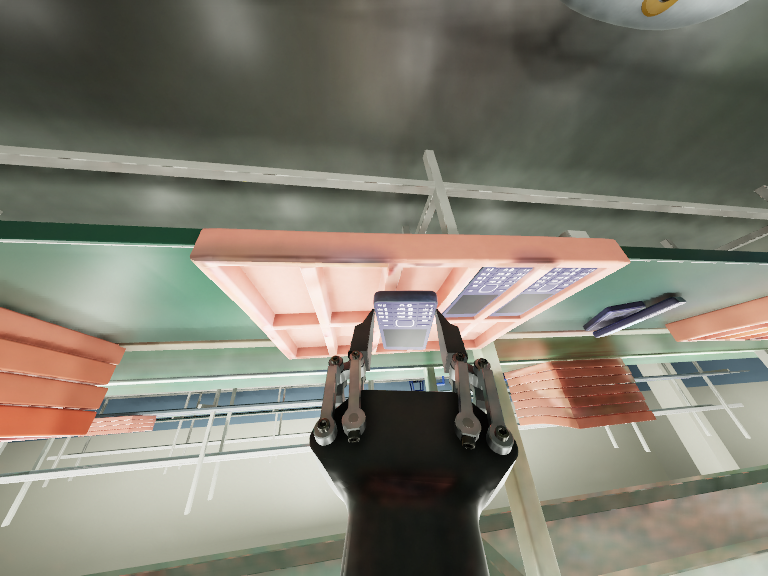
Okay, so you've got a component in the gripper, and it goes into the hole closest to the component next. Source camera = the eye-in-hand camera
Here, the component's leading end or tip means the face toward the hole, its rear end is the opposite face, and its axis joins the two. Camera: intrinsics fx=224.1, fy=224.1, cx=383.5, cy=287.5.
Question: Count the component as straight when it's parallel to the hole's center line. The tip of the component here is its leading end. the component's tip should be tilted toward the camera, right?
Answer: yes
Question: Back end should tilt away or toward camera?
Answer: away
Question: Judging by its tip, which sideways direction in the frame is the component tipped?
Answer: Right
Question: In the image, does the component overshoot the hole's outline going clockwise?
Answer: No.
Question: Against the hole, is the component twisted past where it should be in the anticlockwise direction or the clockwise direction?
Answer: anticlockwise
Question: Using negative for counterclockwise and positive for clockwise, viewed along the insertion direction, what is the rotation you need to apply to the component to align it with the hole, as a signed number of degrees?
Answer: +11°
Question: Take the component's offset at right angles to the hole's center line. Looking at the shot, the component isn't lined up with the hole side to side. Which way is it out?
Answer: Left
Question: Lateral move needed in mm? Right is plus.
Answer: 17.7 mm
